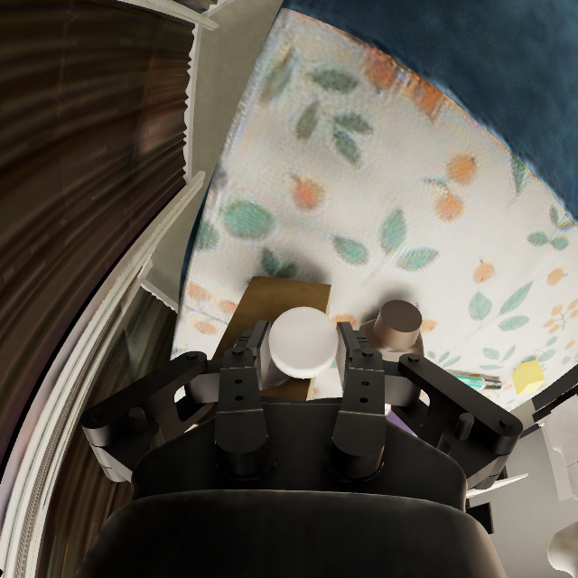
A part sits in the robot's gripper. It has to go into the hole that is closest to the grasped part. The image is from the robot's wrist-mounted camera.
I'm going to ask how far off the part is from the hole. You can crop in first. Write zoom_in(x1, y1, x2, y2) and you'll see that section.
zoom_in(180, 230, 410, 460)
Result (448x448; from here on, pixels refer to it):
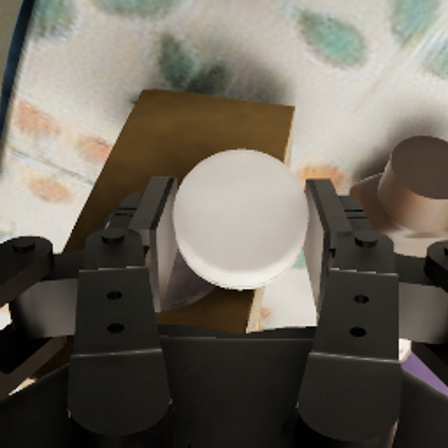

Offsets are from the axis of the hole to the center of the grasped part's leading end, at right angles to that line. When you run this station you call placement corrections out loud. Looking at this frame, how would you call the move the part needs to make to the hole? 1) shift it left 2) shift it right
1

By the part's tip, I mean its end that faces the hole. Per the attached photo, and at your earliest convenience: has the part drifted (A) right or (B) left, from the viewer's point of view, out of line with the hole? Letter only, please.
A

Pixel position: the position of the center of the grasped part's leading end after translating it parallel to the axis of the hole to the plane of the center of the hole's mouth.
(240, 243)

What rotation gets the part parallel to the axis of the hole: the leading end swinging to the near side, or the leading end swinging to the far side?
near side

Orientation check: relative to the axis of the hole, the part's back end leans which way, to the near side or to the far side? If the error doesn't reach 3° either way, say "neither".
near side

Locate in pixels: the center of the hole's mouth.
(161, 247)

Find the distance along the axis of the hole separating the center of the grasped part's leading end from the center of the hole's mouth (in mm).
9

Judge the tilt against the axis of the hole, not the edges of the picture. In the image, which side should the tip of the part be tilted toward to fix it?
Left

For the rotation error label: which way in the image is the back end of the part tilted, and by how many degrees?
Left, 2°

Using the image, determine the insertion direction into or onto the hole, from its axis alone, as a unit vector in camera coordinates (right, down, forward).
[0.04, 0.74, 0.67]

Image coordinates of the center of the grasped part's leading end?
(240, 225)

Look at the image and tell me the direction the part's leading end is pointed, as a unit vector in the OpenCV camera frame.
[0.05, 0.45, 0.89]
